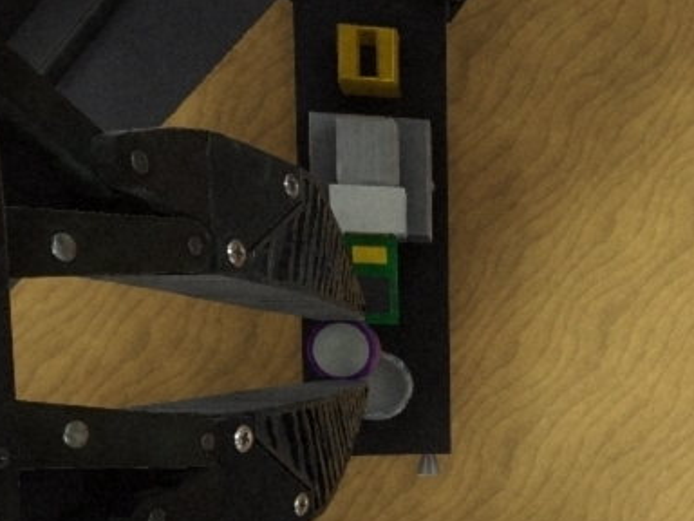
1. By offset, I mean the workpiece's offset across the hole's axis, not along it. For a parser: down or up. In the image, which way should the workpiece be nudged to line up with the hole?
down

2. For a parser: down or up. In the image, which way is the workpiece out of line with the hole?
up

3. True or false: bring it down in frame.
True

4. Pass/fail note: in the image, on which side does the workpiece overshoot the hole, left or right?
Left

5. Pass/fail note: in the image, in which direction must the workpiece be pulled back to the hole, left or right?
Right
